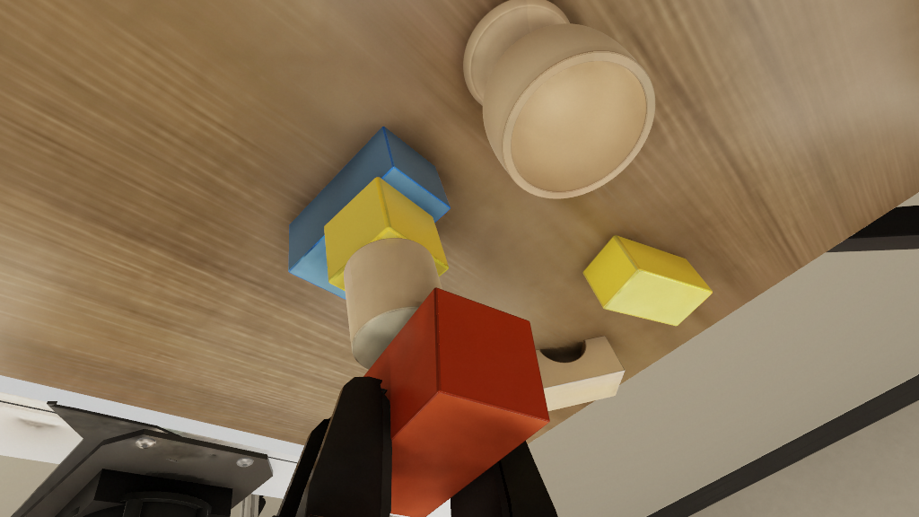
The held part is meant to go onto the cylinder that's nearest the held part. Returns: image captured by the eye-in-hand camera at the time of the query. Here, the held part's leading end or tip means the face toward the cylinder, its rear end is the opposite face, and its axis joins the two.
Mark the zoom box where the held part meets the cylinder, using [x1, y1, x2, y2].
[240, 180, 570, 510]
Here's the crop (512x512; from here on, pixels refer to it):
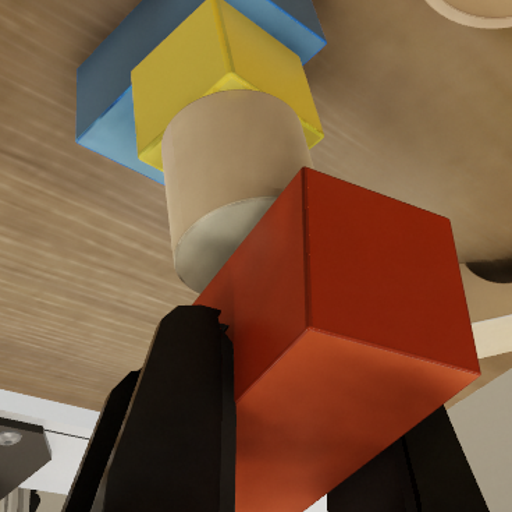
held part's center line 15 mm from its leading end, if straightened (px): [307, 362]
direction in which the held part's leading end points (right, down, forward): [-0.07, -0.68, 0.73]
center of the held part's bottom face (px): [291, 290]
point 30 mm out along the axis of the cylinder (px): [284, 402]

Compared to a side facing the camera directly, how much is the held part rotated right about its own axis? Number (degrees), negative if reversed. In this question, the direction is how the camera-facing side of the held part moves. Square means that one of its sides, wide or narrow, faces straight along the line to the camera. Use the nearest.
29
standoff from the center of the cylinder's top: 6.4 mm

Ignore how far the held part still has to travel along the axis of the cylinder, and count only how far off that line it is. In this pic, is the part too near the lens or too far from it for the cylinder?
Too far
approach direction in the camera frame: [-0.23, -0.66, 0.71]
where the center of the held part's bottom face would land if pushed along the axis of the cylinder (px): [284, 263]
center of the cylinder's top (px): [255, 253]
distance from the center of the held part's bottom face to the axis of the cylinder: 7.2 mm
